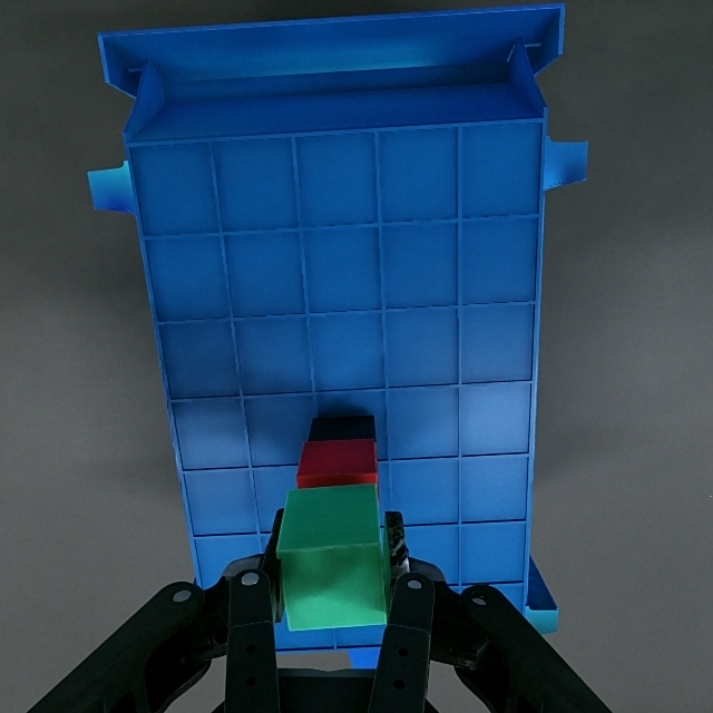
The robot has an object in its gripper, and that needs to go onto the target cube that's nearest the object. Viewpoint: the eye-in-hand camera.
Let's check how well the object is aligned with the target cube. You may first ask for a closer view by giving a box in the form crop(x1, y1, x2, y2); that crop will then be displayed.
crop(230, 440, 430, 640)
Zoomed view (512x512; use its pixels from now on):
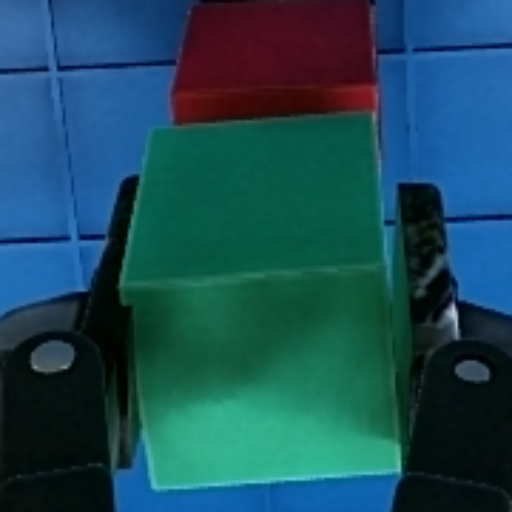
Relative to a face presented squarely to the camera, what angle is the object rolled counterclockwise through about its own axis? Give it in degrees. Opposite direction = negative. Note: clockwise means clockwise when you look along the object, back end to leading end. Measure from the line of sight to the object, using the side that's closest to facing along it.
+7
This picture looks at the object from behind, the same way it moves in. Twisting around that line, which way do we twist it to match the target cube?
Clockwise.
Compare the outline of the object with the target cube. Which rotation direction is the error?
Counterclockwise
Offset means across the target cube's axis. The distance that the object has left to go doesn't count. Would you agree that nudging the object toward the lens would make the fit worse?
Yes
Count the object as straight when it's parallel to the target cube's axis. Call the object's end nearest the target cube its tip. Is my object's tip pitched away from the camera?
No.
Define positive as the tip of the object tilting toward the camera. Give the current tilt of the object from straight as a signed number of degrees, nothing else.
4
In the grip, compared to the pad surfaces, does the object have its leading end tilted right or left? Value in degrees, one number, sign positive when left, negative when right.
+1
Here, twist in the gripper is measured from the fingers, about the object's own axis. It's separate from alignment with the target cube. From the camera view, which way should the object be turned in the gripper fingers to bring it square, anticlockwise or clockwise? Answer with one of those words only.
clockwise
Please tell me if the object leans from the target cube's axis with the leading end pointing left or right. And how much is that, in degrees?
1 deg left
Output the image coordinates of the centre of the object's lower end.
(272, 211)
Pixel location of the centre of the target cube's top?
(279, 180)
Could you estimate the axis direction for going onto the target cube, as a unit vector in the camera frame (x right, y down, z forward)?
[0.00, -0.27, 0.96]
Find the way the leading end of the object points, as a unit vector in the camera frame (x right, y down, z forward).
[-0.01, -0.33, 0.94]
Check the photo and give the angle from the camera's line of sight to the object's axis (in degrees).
38
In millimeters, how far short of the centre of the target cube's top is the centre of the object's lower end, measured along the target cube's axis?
15 mm
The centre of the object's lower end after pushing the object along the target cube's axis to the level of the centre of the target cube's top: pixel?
(275, 158)
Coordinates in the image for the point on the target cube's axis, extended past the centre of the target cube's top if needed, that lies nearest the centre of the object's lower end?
(275, 235)
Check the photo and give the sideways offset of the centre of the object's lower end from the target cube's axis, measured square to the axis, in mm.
4
